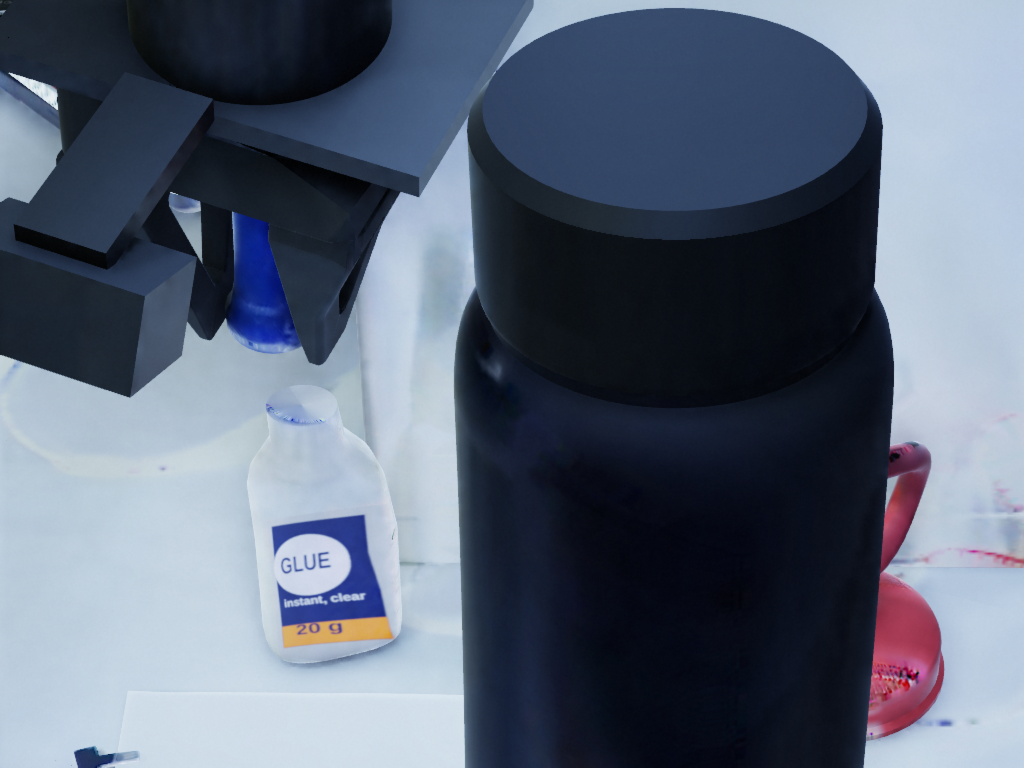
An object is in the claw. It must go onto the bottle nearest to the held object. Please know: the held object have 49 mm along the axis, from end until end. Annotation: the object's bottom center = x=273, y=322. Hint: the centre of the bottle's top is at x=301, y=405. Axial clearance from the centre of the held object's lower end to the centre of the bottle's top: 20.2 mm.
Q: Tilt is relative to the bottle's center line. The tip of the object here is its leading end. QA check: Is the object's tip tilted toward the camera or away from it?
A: The tip is tilted 10.5° away from the camera.
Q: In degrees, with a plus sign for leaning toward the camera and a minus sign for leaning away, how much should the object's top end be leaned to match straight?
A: -10.5°
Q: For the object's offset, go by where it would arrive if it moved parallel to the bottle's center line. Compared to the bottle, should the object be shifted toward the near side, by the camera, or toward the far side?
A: Toward the near side, 7.5 mm.
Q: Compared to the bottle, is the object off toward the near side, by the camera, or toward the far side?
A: Toward the far side, 7.5 mm.
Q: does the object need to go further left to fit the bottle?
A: no
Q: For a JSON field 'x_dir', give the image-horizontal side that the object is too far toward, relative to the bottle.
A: left
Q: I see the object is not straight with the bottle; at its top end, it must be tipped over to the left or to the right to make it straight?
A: It must be tipped to the right.
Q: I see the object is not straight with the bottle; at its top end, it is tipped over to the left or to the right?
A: It is tipped to the left.
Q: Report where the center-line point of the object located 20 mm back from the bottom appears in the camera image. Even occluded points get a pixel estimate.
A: x=265, y=264
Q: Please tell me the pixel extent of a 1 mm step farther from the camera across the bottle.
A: 2.5
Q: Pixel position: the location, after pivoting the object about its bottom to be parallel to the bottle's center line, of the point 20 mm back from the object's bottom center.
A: x=267, y=254
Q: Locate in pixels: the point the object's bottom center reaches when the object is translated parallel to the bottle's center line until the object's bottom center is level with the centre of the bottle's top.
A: x=278, y=388
